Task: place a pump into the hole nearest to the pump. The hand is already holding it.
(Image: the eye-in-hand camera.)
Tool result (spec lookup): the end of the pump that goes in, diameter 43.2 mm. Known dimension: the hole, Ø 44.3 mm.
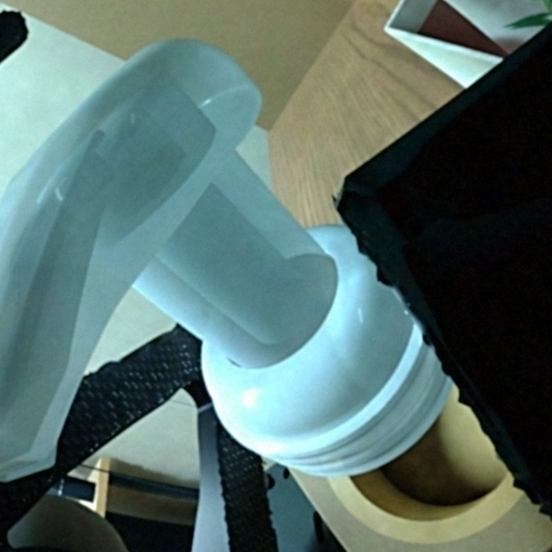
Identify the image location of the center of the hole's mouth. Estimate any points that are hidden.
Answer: (422, 430)
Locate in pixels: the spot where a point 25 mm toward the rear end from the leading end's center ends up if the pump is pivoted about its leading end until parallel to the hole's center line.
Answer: (263, 340)
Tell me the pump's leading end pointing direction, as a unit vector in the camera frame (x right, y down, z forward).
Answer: [0.55, 0.68, 0.49]
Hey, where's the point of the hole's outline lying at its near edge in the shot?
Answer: (519, 435)
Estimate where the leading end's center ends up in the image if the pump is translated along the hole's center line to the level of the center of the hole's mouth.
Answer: (403, 377)
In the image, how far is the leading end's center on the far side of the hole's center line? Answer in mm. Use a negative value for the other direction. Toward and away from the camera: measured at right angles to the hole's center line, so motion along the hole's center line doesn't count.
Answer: 6.4
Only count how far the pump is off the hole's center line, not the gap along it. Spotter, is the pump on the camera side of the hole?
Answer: No
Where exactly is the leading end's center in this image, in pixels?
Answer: (348, 364)
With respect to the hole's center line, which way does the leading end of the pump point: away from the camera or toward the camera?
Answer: toward
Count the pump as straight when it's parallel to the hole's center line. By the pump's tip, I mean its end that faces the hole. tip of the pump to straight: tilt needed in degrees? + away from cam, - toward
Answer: +6.6°
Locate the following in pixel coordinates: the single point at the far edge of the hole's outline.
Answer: (338, 419)
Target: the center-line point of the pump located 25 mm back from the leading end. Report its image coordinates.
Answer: (263, 292)
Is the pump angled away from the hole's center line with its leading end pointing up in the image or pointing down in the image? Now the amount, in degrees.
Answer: 16.7° down
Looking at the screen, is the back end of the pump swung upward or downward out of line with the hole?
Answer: upward
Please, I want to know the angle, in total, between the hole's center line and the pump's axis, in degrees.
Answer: 17.9
